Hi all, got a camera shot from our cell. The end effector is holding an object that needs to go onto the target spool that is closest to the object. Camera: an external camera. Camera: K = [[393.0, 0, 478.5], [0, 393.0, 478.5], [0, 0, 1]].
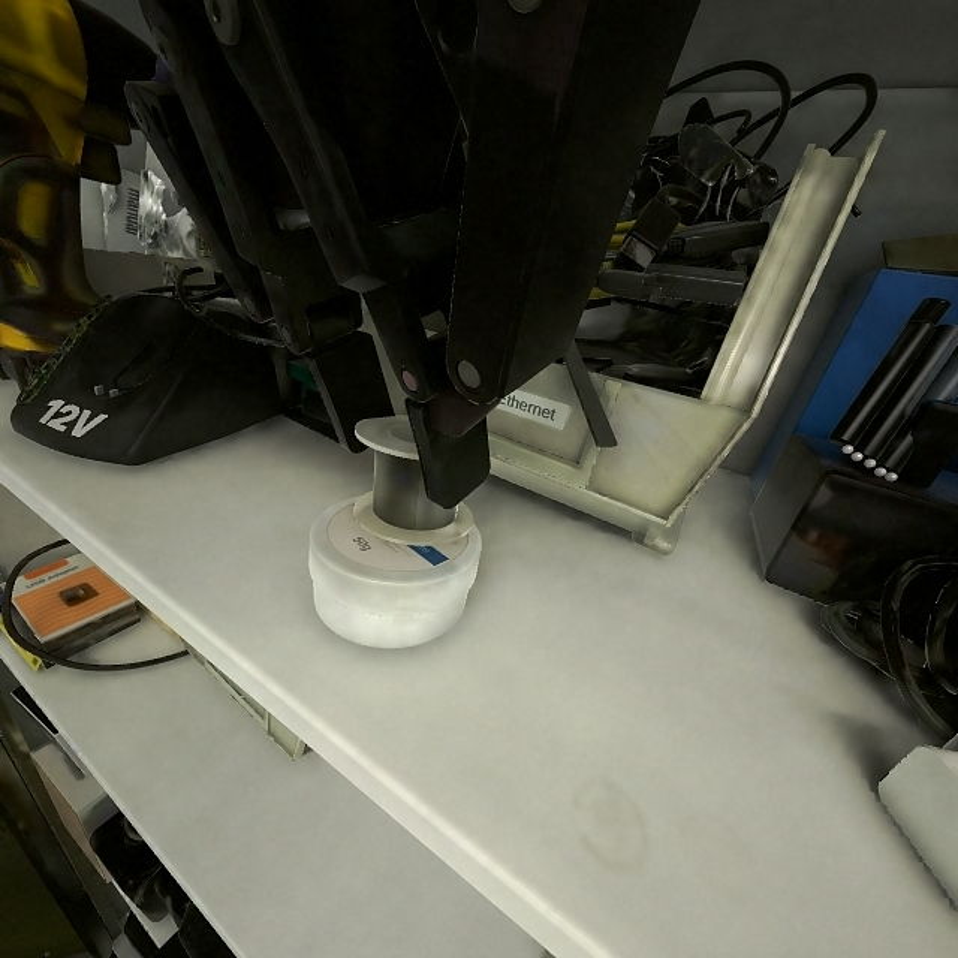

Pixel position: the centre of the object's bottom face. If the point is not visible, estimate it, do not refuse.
(414, 513)
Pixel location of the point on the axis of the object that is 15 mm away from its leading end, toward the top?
(419, 478)
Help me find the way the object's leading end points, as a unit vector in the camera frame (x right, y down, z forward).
[-0.17, 0.90, 0.40]
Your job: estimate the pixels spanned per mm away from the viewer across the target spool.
1.6
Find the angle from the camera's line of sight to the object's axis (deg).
59.9 degrees
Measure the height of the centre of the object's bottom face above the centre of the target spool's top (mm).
1.3 mm
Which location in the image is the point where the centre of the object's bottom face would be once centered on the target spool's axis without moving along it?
(401, 525)
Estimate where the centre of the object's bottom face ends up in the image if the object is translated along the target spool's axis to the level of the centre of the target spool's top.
(414, 516)
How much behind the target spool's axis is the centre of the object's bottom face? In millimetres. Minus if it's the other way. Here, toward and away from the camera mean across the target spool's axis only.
8.9
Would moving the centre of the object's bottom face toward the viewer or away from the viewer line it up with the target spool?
toward
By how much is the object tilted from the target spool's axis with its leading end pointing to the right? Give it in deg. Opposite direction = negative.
0.4
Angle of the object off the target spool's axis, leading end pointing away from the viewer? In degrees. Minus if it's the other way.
-1.1
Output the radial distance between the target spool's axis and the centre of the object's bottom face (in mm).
10.0 mm
